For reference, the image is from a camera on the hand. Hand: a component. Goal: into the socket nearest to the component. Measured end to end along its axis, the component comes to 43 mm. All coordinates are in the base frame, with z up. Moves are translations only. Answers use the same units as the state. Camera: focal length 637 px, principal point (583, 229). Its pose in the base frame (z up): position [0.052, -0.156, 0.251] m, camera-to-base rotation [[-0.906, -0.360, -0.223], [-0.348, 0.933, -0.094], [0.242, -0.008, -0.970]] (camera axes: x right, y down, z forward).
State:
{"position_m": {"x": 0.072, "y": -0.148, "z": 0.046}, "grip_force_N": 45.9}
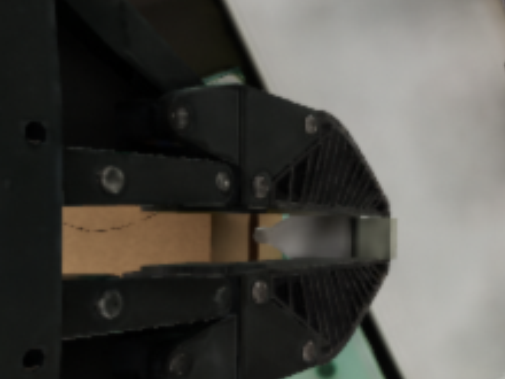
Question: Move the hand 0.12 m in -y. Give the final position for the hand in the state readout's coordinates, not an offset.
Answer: {"x": 0.072, "y": -0.268, "z": 0.046}
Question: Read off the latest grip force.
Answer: 45.9 N
